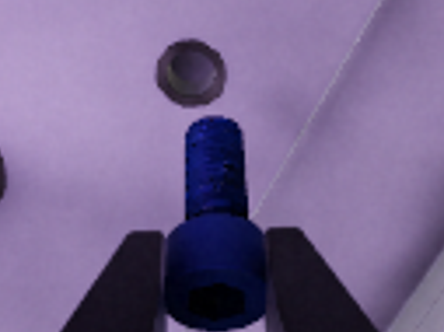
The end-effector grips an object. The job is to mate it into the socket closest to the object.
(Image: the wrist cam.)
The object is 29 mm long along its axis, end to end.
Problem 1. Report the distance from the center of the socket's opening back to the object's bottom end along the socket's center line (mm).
30.4 mm

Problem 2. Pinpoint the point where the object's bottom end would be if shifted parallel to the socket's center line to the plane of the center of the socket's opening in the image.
(212, 73)

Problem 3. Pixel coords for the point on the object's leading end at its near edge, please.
(215, 112)

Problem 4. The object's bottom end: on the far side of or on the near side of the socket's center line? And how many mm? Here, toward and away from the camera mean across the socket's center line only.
Near side, 0.3 mm

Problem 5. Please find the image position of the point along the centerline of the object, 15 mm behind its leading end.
(214, 214)

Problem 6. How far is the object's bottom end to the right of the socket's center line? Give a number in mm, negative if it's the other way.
+3.9

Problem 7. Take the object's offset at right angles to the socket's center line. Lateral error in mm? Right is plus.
3.9 mm

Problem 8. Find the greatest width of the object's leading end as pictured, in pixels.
58 px

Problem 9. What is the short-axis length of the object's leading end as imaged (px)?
43 px

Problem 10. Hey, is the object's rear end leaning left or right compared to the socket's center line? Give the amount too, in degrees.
Right, 0.5°

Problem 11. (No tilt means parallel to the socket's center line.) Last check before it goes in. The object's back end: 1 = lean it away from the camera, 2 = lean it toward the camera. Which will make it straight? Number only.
2

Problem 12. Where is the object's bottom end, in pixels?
(214, 134)

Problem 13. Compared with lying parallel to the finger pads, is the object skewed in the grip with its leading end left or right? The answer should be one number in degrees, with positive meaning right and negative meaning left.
+0.8

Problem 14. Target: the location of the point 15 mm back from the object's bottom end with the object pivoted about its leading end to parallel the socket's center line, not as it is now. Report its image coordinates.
(214, 178)

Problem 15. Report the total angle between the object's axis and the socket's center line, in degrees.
21.2°
